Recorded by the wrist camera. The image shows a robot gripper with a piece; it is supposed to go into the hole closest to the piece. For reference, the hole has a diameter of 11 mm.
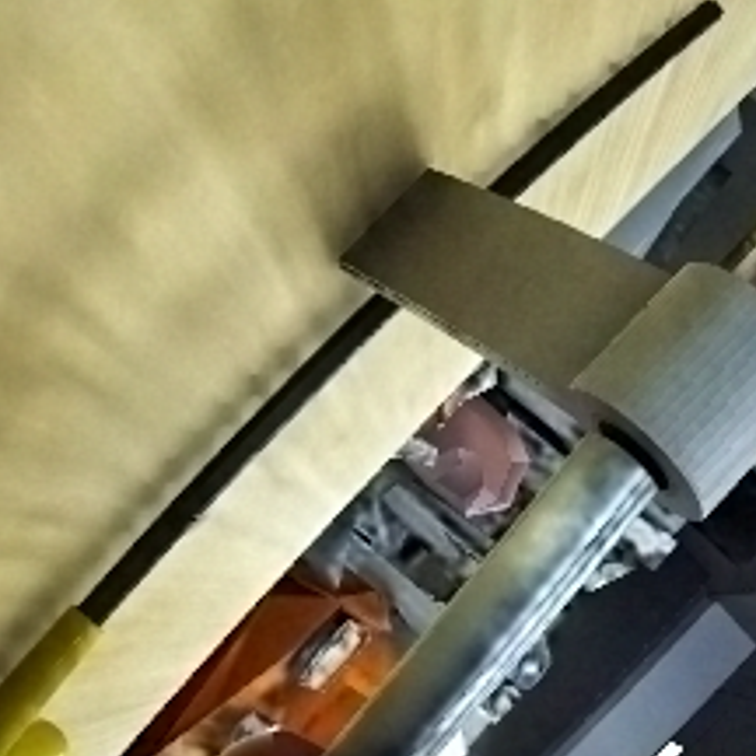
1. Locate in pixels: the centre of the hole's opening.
[633, 455]
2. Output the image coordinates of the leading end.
[623, 461]
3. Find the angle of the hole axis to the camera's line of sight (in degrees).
75.5 degrees
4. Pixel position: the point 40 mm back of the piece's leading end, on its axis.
[400, 727]
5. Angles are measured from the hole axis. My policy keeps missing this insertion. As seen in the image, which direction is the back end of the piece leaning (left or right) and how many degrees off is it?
Right, 3.8 degrees
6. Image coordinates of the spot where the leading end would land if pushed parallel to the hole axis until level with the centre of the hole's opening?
[634, 448]
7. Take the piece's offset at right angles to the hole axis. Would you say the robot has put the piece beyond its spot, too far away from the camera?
No
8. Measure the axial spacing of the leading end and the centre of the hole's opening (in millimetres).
2.1 mm
